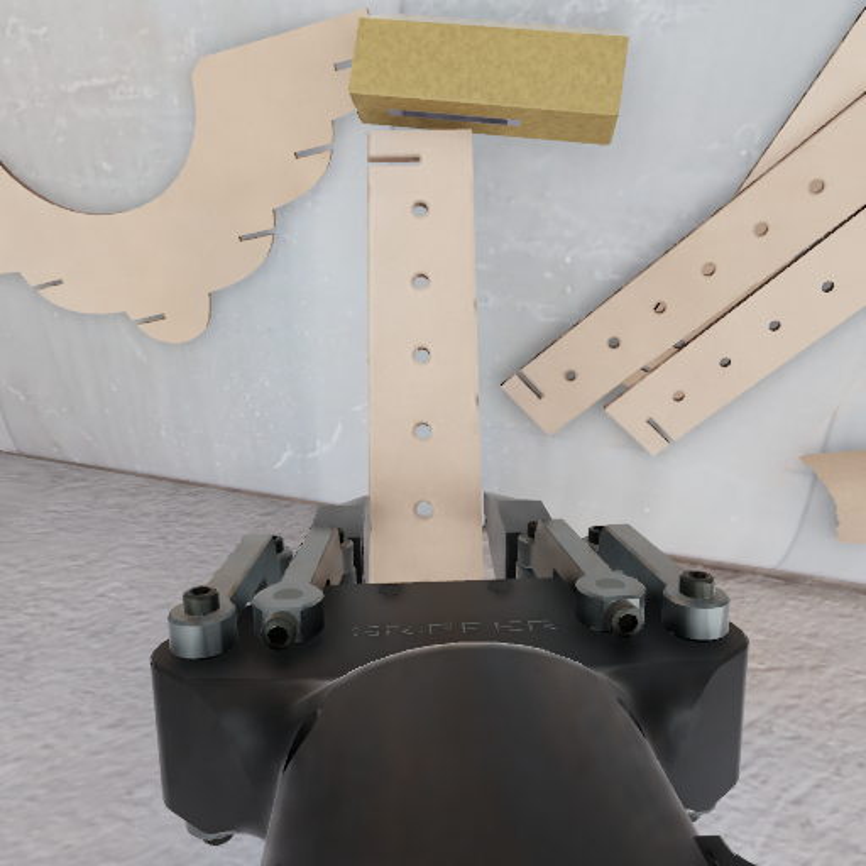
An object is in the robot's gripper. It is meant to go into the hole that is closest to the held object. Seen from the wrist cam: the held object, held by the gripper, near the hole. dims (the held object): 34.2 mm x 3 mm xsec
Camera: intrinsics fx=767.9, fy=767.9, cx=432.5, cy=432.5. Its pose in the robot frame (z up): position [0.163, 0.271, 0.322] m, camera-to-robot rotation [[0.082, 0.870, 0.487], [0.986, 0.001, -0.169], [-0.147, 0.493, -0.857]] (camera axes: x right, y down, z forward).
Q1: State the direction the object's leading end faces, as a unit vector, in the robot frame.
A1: [-0.79, -0.04, -0.61]
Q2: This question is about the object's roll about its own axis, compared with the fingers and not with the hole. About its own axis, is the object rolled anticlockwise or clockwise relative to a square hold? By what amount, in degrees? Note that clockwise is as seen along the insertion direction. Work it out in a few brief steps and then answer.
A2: Across its leading end, its midline runs from (367, 133) to (471, 131)
Square in the fingers, that would run from (367, 132) to (471, 133)
So it's rolled about 3° anticlockwise
Final answer: anticlockwise, 3°
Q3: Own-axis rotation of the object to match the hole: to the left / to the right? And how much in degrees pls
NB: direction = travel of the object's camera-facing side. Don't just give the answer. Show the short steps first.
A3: Across its leading end, its midline runs from (367, 133) to (471, 131)
Matched to the hole, that would run from (368, 136) to (471, 128)
So it's rolled about 6° to the right
Final answer: left, 6°
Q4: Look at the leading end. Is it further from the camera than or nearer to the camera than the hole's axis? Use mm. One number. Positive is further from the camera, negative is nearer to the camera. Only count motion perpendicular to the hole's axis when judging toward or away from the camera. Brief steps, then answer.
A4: Leading end at (419, 132), hole at (454, 117)
Gap along the axis ≈ 4.7 mm
Pushed straight in, it lands at (421, 118)
Its miss has a component of 6.7 px further from the camera
Scale that way ≈ 1.44 px/mm
Offset = 6.7 / 1.44 = 4.7 mm
Final answer: 4.7
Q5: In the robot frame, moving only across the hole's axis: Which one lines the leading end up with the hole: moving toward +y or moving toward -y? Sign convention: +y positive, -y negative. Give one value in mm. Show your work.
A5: Move to the right ≈ 10.4 mm, along [0.23, 0.96, -0.12]
Move further from the camera ≈ -4.7 mm, along [0.53, -0.23, -0.82]
y: 10.4 × 0.96 + -4.7 × -0.23 = 11.1 mm
Final answer: 11.1
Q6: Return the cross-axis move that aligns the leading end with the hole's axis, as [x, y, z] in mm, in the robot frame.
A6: [0.0, 11.1, 2.6]
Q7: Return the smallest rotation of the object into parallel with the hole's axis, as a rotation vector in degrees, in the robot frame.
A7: [6, 3, -8]
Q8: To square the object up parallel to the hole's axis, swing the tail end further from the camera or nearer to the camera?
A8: further
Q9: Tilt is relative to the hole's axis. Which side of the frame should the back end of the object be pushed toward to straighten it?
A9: Left
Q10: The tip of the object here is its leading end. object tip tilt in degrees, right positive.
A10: -9
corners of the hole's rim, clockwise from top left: (400, 110), (507, 119), (507, 124), (402, 115)
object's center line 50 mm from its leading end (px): (421, 278)
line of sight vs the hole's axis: 64°
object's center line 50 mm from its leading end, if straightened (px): (397, 281)
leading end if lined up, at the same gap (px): (451, 131)
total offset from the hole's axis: 11.4 mm
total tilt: 10°
